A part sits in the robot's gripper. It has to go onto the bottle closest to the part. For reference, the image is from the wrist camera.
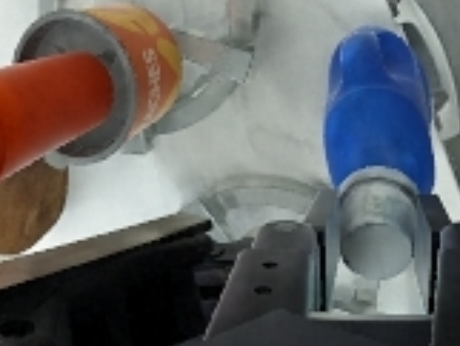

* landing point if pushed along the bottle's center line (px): [378, 171]
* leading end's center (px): [378, 204]
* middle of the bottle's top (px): [378, 170]
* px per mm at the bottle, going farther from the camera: 2.7
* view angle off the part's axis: 32°
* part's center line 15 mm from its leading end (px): [377, 232]
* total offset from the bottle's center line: 0.2 mm
